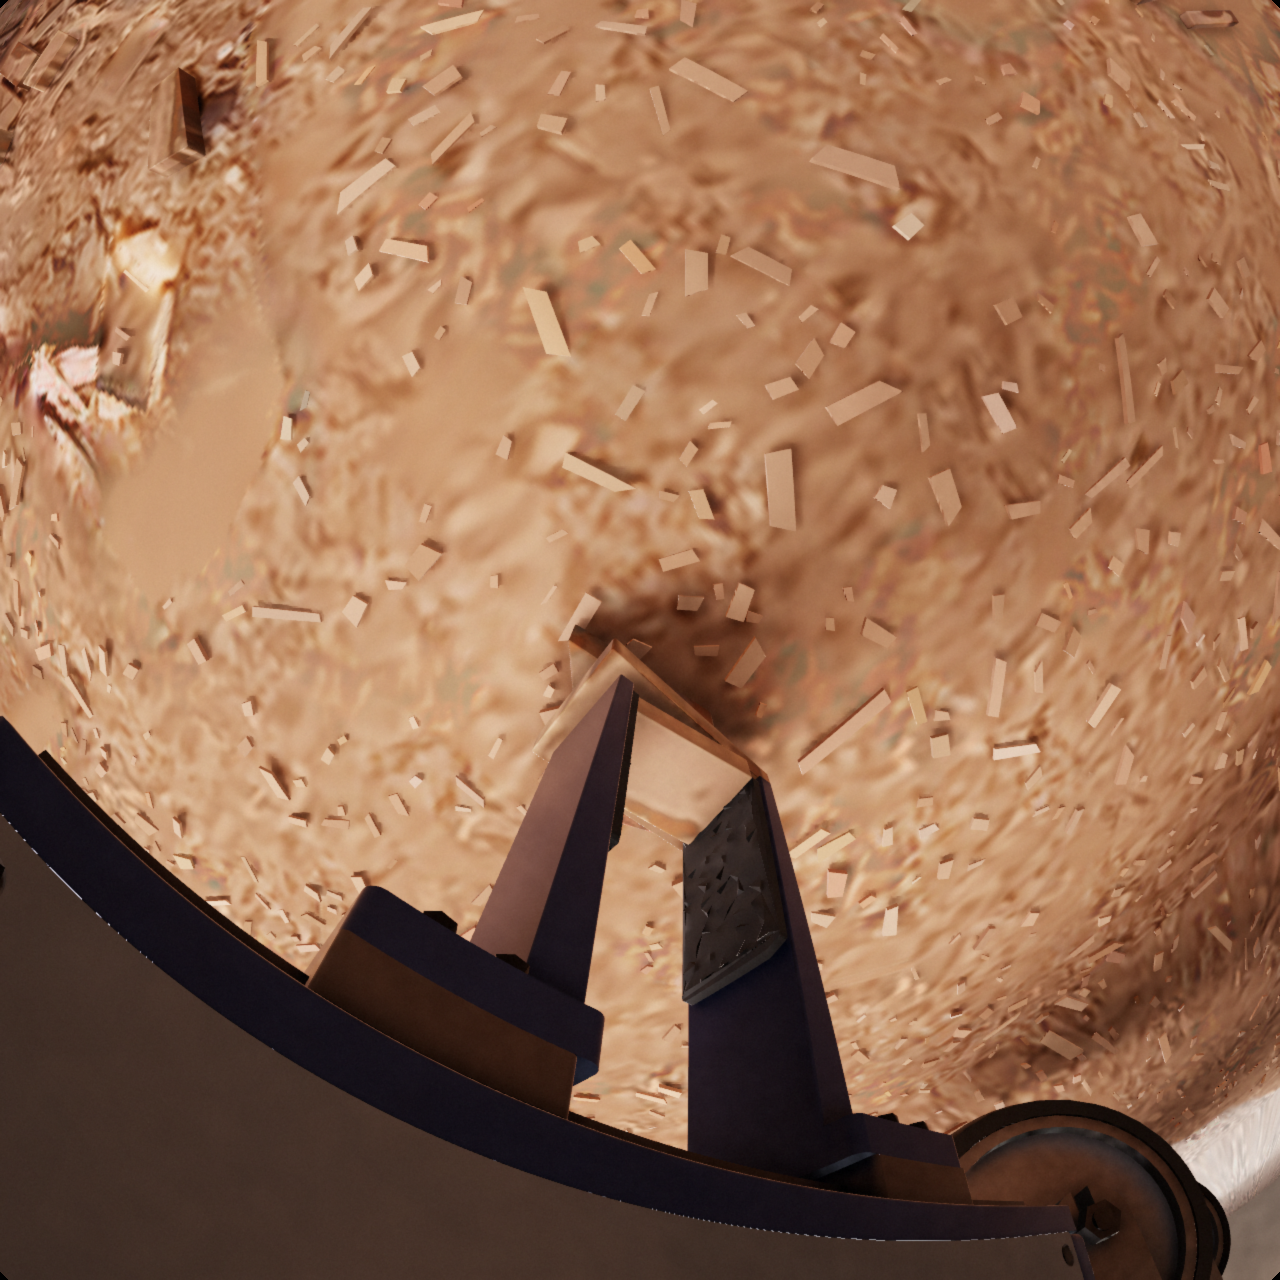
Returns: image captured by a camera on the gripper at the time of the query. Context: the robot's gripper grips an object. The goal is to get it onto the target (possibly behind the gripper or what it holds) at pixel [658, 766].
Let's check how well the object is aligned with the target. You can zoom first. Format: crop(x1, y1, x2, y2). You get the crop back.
crop(370, 500, 850, 980)
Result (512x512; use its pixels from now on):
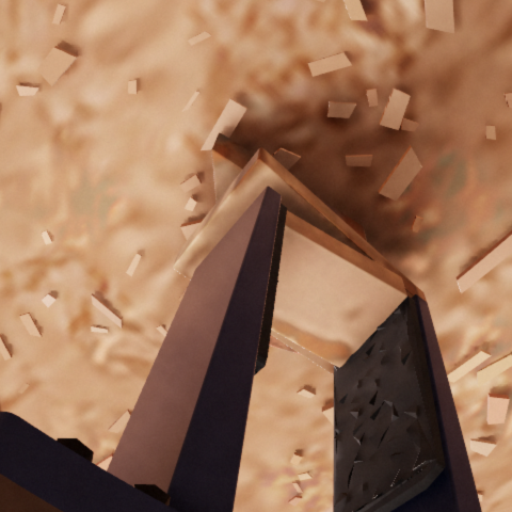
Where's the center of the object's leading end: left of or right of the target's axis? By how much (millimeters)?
right, 1 mm
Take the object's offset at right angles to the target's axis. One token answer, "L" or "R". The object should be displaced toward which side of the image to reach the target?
L
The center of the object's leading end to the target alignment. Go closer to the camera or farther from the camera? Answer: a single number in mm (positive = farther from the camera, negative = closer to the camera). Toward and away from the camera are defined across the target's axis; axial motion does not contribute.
3
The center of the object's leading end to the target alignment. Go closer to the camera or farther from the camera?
farther
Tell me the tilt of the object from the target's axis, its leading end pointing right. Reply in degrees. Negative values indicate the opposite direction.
0
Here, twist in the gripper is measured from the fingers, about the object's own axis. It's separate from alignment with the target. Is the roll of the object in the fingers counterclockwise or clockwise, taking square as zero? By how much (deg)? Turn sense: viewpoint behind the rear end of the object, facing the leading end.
counterclockwise, 4 deg
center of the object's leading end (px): (312, 279)
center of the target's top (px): (307, 283)
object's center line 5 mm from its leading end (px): (312, 291)
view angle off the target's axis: 29 deg
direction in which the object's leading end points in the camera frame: [0.01, -0.30, 0.95]
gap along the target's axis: 3 mm
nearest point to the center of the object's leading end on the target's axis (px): (307, 290)
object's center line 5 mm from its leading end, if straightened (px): (312, 291)
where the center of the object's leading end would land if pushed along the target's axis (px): (312, 273)
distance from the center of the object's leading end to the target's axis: 3 mm
